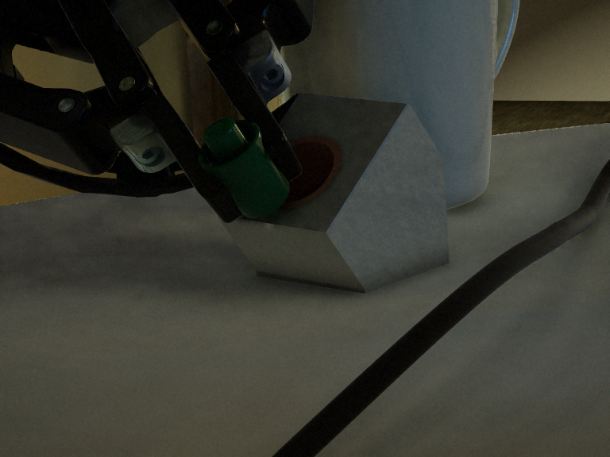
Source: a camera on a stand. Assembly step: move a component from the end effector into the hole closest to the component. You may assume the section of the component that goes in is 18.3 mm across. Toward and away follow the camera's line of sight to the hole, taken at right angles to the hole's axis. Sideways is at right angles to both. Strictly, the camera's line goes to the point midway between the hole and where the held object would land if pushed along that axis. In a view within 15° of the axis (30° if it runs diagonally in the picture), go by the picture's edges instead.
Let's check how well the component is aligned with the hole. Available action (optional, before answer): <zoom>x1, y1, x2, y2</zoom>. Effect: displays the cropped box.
<zoom>170, 100, 430, 360</zoom>
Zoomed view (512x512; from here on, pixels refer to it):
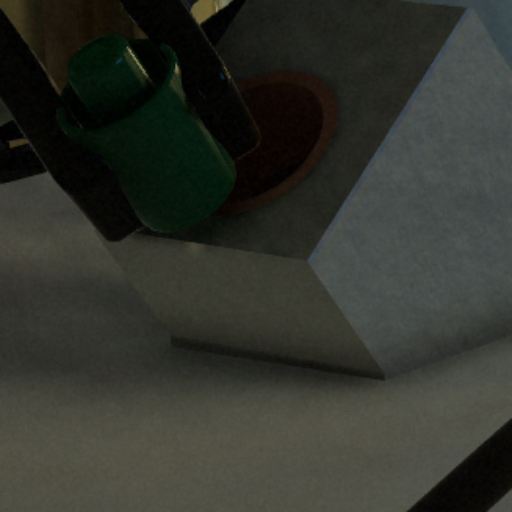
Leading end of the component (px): (189, 193)
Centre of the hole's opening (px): (250, 142)
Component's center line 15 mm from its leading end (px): (138, 120)
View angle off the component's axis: 56°
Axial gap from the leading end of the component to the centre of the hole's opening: 3 mm
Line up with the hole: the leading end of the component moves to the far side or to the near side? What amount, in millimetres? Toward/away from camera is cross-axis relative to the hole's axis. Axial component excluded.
5 mm to the far side
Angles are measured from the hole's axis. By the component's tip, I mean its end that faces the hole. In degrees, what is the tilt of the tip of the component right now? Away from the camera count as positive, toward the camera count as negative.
-4°
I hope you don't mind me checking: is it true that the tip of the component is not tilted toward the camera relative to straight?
No
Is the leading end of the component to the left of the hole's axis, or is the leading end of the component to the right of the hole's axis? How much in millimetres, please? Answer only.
11 mm left
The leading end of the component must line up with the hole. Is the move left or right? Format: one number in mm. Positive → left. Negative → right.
-11
